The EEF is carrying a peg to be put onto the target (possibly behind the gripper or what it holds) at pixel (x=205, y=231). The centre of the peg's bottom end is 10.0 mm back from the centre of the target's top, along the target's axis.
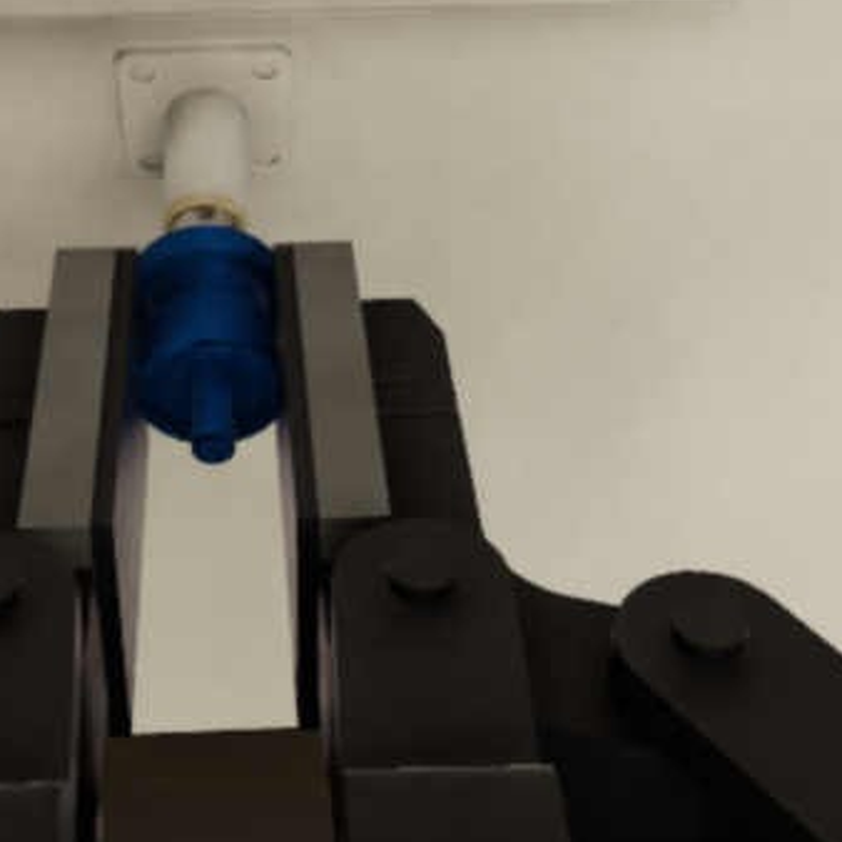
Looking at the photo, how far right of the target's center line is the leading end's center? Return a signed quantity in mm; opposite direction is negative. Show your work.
Leading end at (207, 279), target at (205, 231)
Gap along the axis ≈ 10.0 mm
Pushed straight on, it lands at (205, 197)
Its miss has a component of 0.7 px right
Scale that way ≈ 10.54 px/mm
Offset = 0.7 / 10.54 = 0.1 mm
=> 0.1
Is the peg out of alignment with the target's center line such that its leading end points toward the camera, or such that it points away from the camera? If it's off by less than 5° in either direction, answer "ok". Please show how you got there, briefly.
If it were straight, the peg would be seen about 50° from end-on
It's seen about 41° from end-on
Its back end leans 50 - 41 = 9° toward the camera, so its leading end points away from the camera
=> away
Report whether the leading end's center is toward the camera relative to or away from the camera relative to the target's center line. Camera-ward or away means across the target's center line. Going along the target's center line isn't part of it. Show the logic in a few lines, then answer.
Leading end at (207, 279), target at (205, 231)
Gap along the axis ≈ 10.0 mm
Pushed straight on, it lands at (205, 197)
Its miss has a component of 33.4 px toward the camera
Scale that way ≈ 7.07 px/mm
Offset = 33.4 / 7.07 = 4.7 mm
=> toward
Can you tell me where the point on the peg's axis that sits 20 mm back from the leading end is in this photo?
(210, 436)
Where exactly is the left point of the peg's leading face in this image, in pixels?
(129, 280)
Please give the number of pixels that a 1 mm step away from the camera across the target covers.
6.9
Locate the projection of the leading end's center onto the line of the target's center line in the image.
(207, 312)
